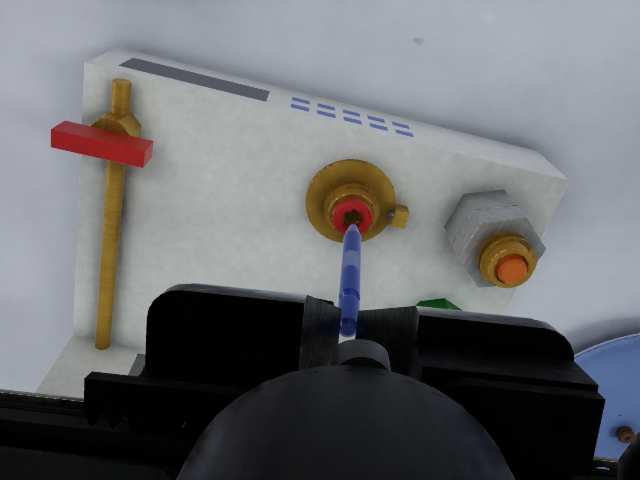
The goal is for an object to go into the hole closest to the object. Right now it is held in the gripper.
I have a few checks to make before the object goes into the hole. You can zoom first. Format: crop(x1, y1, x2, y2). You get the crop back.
crop(310, 180, 410, 280)
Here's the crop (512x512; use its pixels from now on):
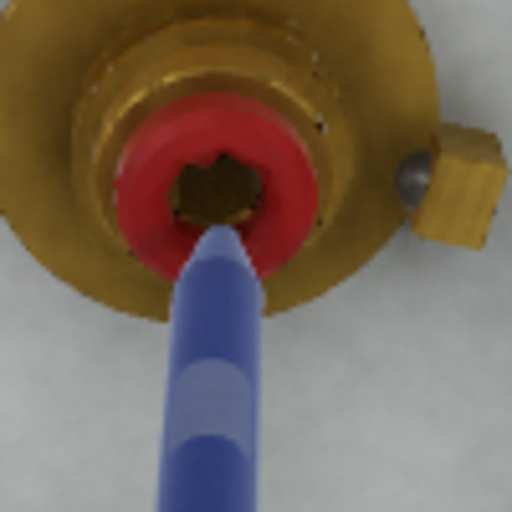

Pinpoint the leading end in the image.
[220, 242]

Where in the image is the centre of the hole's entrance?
[217, 206]

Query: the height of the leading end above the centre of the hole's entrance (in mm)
2 mm

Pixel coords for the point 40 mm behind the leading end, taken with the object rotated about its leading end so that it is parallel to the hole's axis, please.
[247, 476]

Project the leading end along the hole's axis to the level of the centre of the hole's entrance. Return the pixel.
[219, 230]

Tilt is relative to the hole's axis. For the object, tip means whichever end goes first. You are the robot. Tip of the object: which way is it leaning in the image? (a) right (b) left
a

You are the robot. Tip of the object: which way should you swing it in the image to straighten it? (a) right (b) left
b

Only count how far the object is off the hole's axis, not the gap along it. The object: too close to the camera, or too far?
Too far

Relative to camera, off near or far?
Far
